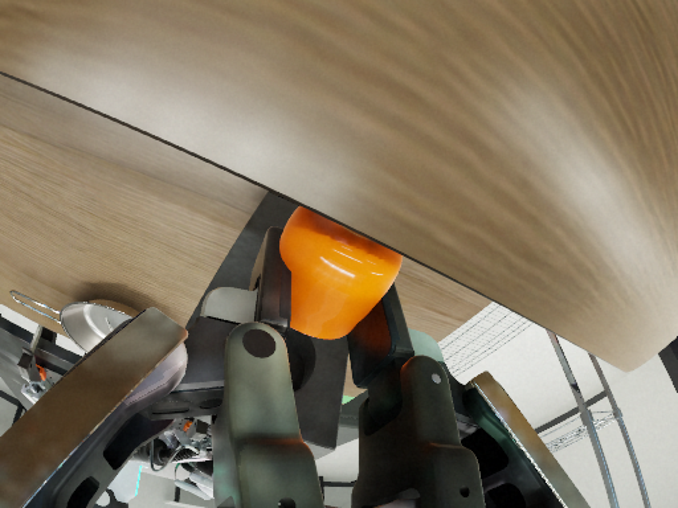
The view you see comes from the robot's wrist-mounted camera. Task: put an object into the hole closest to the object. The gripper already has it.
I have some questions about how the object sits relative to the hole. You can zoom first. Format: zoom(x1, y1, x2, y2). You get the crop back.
zoom(160, 170, 400, 410)
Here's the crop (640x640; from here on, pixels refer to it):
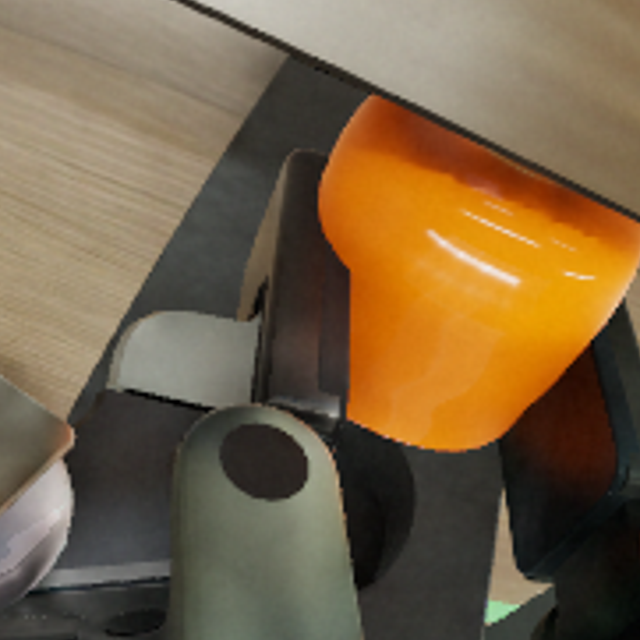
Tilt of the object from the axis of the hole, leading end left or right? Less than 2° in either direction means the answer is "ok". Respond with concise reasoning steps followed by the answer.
Leading end at [402, 341]
20 mm back along its center line: [472, 227]
If it were straight, that would be at [474, 227]
The difference has a component of 2.2 px left
At about 9.54 px/mm, that's 2.2 / 9.54 = 0.2 mm
Its back end leans asin(0.2 / 20) = 1° that way, so its leading end points right
=> ok
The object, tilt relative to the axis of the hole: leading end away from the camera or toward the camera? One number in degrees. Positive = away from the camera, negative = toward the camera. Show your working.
Leading end at [402, 341]
20 mm back along its center line: [472, 227]
If it were straight, that would be at [474, 227]
The difference has a component of 1.1 px toward the camera
At about 5.71 px/mm, that's 1.1 / 5.71 = 0.2 mm
Its back end leans asin(0.2 / 20) = 1° that way, so its leading end points away from the camera
=> 1
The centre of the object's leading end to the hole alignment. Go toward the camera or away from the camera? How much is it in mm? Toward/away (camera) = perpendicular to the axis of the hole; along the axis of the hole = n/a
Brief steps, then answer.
Leading end at [402, 341], hole at [299, 480]
Gap along the axis ≈ 34.4 mm
Pushed straight in, it lands at [315, 477]
Its miss has a component of 11.0 px away from the camera
Scale that way ≈ 5.56 px/mm
Offset = 11.0 / 5.56 = 2.0 mm
=> 2.0 mm toward
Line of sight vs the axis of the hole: 33°
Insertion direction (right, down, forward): [-0.43, 0.68, 0.59]
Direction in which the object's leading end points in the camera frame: [-0.42, 0.68, 0.60]
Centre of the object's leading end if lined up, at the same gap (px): [383, 343]
